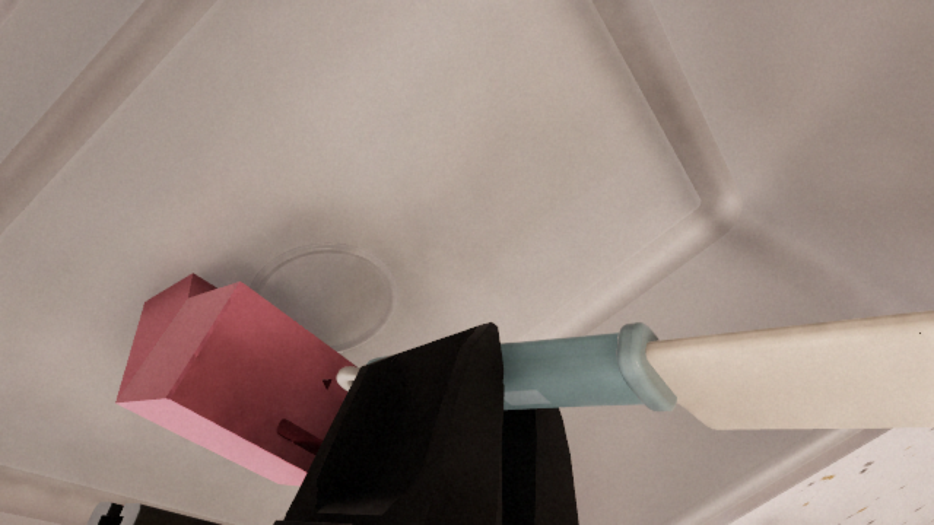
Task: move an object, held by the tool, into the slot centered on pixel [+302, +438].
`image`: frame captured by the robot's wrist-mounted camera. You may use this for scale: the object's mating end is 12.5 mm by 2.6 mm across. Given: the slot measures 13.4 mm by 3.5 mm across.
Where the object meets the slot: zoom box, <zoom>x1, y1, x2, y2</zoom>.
<zoom>210, 280, 410, 480</zoom>
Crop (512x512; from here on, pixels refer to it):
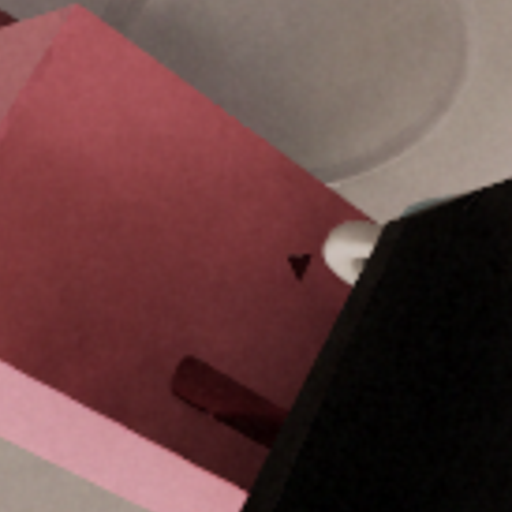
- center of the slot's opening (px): (235, 405)
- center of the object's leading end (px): (347, 269)
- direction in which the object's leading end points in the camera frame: [-0.78, 0.18, 0.60]
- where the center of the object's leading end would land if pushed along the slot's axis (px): (318, 272)

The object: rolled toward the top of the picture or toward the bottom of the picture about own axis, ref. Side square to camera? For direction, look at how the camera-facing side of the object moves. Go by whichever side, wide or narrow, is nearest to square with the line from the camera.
up

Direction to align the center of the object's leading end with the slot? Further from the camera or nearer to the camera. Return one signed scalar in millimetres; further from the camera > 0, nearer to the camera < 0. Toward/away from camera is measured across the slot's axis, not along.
-8.3

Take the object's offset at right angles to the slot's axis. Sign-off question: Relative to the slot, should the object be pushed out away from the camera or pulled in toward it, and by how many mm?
In toward the camera, 8.3 mm

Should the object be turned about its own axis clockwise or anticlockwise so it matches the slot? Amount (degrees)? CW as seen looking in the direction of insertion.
clockwise, 1 degree
